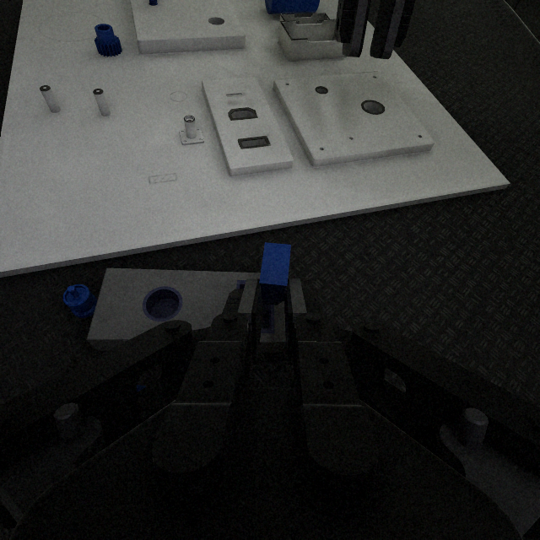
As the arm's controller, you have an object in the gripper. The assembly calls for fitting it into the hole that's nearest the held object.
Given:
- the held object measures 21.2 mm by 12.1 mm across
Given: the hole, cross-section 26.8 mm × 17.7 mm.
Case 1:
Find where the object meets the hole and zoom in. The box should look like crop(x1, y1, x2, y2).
crop(240, 240, 340, 340)
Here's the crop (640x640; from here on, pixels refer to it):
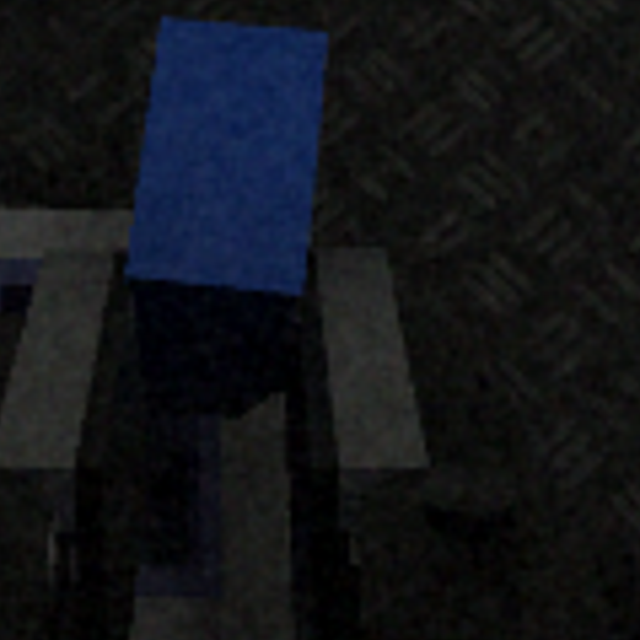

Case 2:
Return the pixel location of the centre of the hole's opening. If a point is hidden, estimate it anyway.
(98, 420)

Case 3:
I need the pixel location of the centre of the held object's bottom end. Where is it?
(226, 320)

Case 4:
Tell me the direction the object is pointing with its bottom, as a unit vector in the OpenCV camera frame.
[0.01, 0.48, 0.88]

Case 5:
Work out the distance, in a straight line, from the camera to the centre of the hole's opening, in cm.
19.1 cm

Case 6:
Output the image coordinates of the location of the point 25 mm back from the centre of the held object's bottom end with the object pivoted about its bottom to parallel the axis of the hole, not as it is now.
(261, 151)

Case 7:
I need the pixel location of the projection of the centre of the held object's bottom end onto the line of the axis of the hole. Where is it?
(109, 312)

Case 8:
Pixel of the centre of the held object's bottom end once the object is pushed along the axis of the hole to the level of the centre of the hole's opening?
(204, 427)

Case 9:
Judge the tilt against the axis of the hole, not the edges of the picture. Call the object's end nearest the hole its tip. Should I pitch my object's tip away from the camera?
No.

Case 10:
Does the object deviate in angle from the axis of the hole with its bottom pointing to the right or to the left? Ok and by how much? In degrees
Right, 5°

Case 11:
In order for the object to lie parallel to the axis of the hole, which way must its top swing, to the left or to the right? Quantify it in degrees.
Right, 5°

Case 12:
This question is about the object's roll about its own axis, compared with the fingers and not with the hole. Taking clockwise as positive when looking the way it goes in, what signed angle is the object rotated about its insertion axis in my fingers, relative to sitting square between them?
6°

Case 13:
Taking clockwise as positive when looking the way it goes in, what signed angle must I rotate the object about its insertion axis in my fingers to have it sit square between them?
-6°

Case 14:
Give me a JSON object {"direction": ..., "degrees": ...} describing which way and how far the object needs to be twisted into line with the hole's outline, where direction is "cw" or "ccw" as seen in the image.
{"direction": "ccw", "degrees": 7}
